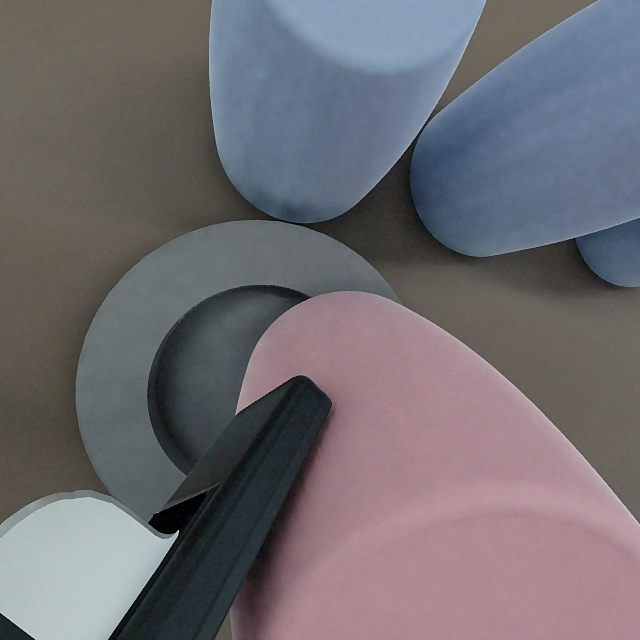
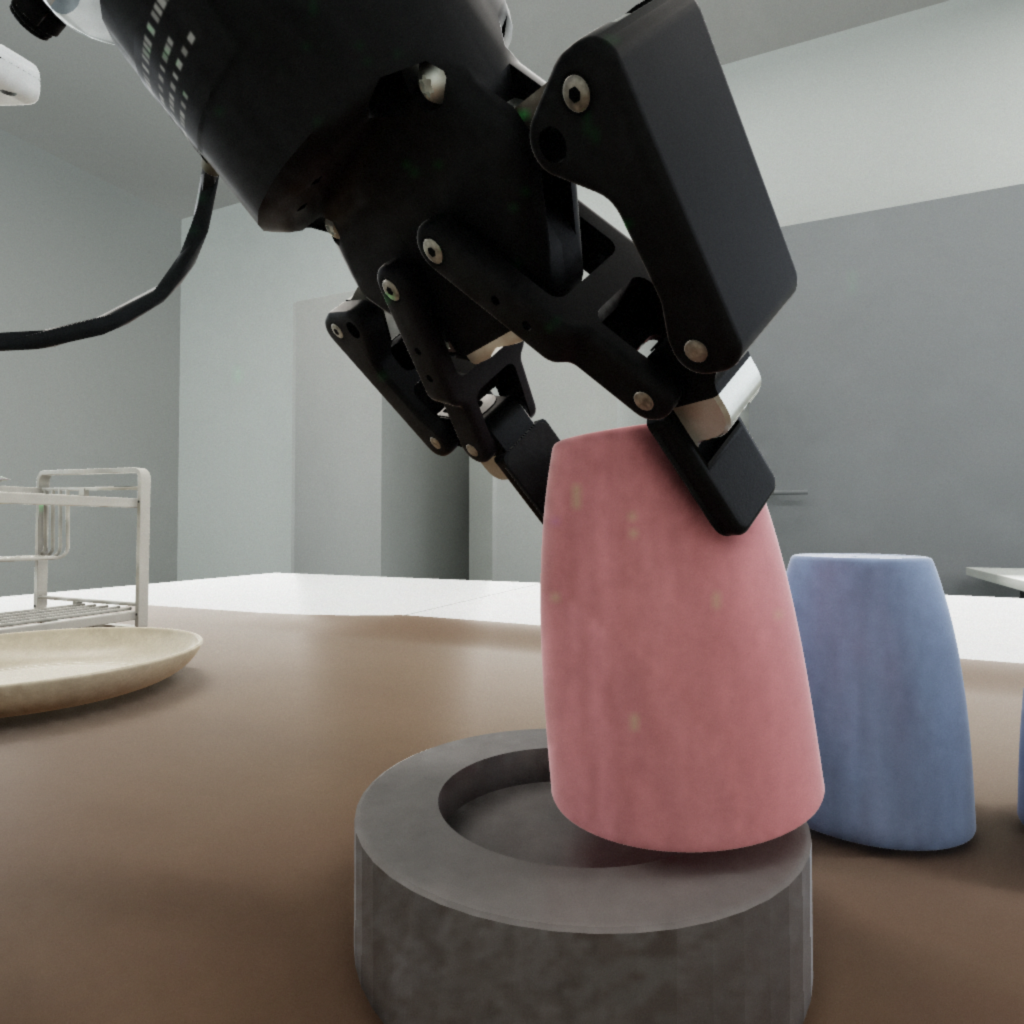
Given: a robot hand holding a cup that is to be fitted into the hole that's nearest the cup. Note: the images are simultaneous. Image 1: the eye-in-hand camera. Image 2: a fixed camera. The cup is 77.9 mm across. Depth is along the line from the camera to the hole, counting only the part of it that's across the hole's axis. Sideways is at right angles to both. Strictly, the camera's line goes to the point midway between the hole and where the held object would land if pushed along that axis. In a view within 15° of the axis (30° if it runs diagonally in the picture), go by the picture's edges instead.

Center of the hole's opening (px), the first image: (262,393)
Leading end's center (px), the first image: (346,392)
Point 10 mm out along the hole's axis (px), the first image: (263,401)
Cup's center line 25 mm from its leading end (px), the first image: (358,418)
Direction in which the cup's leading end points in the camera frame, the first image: [-0.07, -0.15, 0.99]
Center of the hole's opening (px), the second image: (575,794)
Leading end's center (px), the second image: (680,779)
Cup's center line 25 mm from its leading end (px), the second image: (671,697)
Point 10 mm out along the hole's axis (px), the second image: (574,762)
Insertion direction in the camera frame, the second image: [0.00, 1.00, -0.02]
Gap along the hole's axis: 7 mm
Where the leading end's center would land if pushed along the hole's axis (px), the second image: (681,802)
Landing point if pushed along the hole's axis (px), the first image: (342,387)
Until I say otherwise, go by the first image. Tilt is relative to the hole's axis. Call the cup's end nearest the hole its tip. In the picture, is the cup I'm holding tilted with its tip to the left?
No
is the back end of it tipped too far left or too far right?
left
